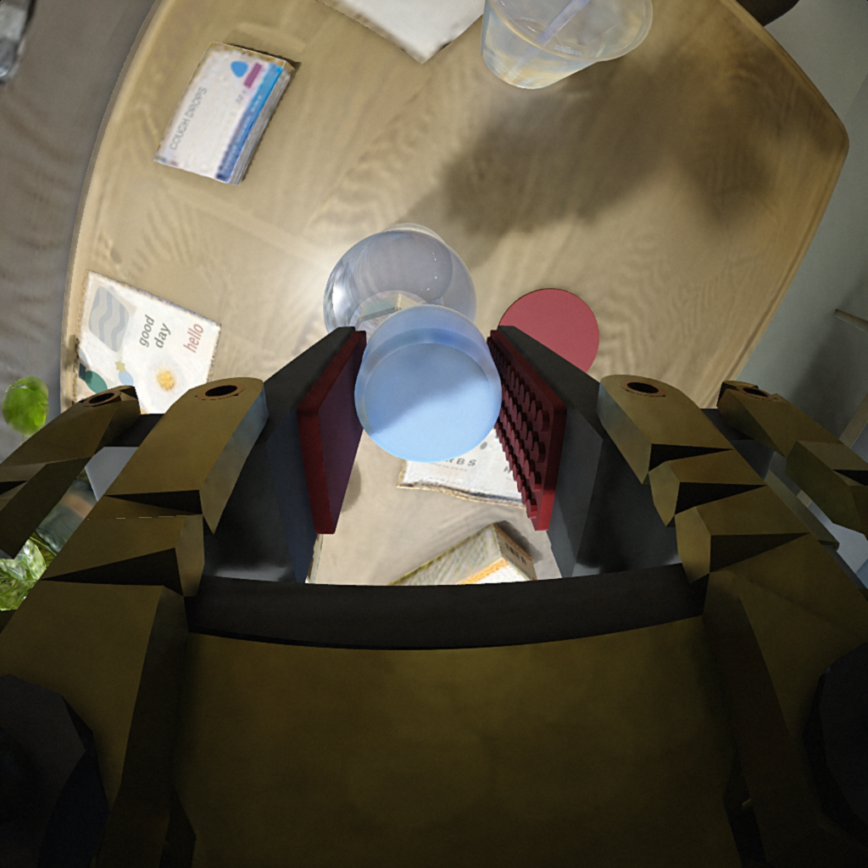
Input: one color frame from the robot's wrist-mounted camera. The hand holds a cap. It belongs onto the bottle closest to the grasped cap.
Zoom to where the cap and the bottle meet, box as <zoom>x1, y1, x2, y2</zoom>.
<zoom>260, 180, 590, 510</zoom>
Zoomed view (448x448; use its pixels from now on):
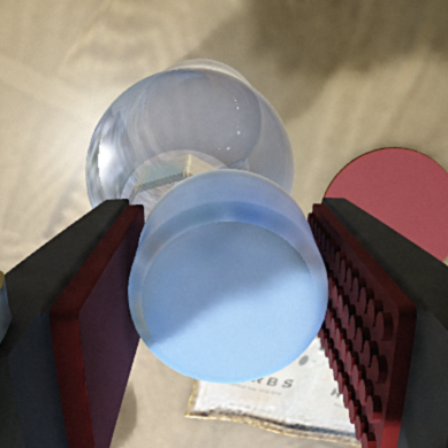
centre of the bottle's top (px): x=178, y=238
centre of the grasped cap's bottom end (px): x=226, y=251
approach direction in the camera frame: [-0.04, -0.49, 0.87]
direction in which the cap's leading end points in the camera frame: [-0.03, -0.50, 0.86]
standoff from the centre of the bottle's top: 4.3 mm
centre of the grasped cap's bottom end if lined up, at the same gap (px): x=177, y=246
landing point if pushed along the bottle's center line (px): x=225, y=243
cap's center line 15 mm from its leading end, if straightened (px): x=228, y=282
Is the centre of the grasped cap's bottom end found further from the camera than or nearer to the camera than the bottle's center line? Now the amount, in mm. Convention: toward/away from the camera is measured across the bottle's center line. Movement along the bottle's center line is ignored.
0.6 mm further
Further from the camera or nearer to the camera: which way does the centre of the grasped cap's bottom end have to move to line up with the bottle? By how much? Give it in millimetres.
0.6 mm nearer
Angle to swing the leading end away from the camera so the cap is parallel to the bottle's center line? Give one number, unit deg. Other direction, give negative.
1
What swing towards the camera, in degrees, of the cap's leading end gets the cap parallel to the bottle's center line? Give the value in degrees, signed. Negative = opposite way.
-1
